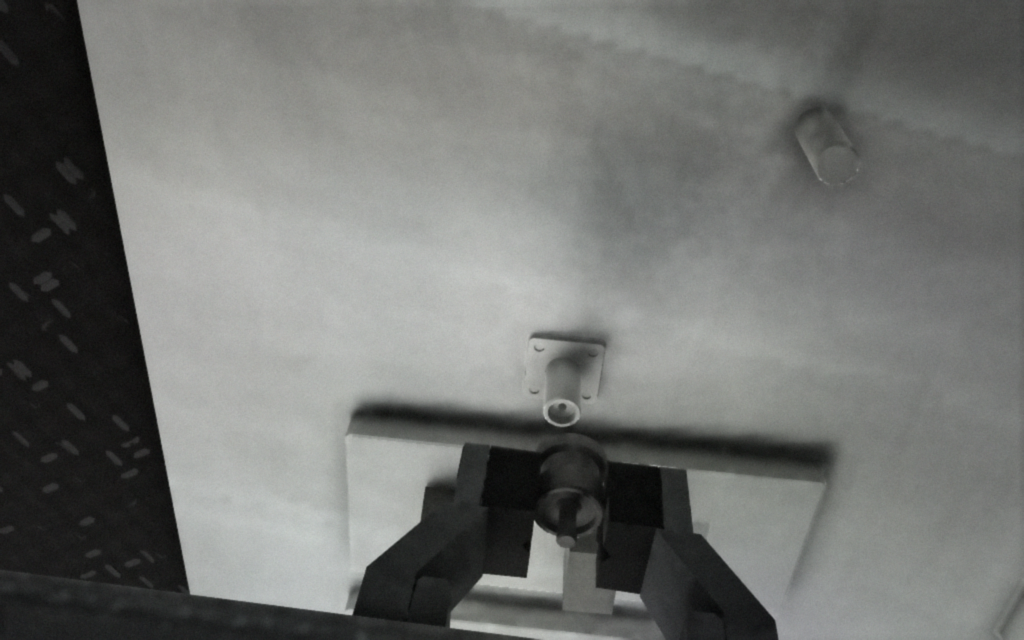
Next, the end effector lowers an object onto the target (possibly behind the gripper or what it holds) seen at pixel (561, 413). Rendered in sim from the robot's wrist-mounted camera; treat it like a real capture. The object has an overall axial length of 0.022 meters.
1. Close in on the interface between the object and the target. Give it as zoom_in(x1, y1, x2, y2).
zoom_in(430, 320, 700, 590)
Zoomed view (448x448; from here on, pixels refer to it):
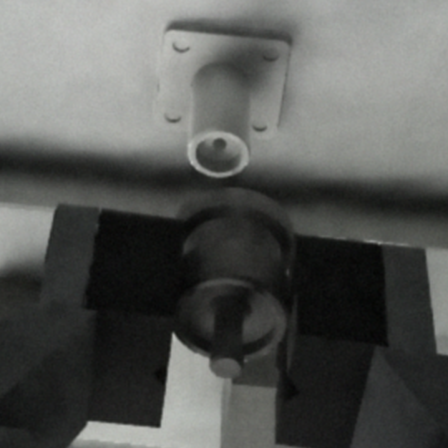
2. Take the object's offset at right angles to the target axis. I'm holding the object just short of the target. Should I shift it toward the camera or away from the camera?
I should shift it away from the camera.
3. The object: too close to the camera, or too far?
Too close
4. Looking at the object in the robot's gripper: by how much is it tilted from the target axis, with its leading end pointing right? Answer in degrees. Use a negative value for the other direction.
+1
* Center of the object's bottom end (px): [233, 232]
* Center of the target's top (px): [218, 154]
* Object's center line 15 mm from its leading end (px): [228, 322]
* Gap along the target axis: 18 mm
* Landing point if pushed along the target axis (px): [235, 139]
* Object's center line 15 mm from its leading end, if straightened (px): [231, 323]
